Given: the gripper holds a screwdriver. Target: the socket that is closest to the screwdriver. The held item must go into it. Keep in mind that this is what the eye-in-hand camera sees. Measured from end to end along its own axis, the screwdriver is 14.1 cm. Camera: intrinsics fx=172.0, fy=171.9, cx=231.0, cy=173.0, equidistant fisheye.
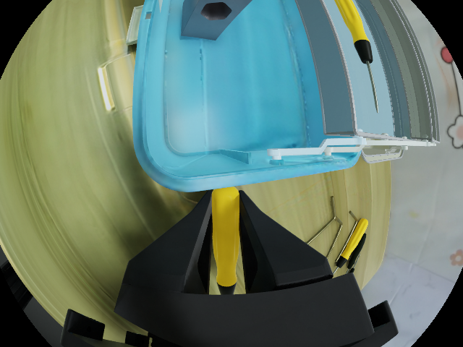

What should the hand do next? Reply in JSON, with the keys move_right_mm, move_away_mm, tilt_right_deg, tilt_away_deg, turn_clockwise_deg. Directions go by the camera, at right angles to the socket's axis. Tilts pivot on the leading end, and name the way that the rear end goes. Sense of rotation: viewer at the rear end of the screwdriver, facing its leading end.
{"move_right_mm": 2.1, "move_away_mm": 0.6, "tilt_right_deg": 4, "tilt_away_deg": -1, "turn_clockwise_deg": 0}
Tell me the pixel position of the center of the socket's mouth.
[216, 11]
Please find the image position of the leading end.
[225, 185]
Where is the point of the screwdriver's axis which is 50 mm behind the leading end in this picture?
[226, 253]
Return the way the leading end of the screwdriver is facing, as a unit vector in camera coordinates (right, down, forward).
[0.00, -0.99, -0.16]
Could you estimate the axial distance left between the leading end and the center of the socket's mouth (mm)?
129 mm
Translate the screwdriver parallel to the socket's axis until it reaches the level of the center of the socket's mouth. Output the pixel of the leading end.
[213, 11]
